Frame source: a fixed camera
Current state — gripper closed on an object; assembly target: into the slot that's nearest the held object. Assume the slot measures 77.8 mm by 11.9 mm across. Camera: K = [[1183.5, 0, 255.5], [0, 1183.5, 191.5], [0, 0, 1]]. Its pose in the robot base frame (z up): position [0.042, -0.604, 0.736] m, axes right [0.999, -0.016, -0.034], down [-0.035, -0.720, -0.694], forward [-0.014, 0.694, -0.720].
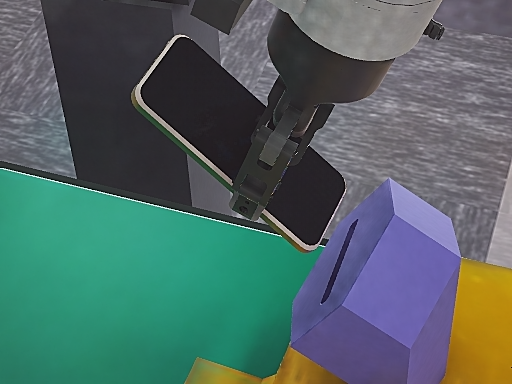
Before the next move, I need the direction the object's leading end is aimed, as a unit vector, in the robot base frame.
[0.70, -0.32, -0.63]
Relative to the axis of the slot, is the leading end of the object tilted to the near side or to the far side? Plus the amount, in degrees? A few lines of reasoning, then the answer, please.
If it were straight, the object would be seen about 77° from end-on
It's seen about 74° from end-on
Its rear end leans 77 - 74 = 3° to the near side, so its leading end points to the far side
Answer: far side, 3°
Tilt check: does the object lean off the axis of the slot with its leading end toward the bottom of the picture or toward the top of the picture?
down
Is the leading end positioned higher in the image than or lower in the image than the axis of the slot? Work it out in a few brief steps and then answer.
Leading end at x=330, y=220, slot at x=339, y=260
Gap along the axis ≈ 20.2 mm
Pushed straight in, it lands at x=354, y=236
Its miss has a component of 28.1 px toward the top of the picture
Scale that way ≈ 1.44 px/mm
Offset = 28.1 / 1.44 = 19.5 mm
Answer: higher
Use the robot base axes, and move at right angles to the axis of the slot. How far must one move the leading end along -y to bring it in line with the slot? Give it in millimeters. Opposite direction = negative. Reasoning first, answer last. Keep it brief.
Move toward the bottom of the picture ≈ 19.5 mm, along [-0.57, -0.59, -0.56]
Move to the far side ≈ -3.5 mm, along [-0.14, 0.75, -0.65]
y: 19.5 × -0.59 + -3.5 × 0.75 = -14.1 mm
Answer: 14.1
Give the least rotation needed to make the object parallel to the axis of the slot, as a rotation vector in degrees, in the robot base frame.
[-1, -8, 3]
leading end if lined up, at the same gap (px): x=315, y=245
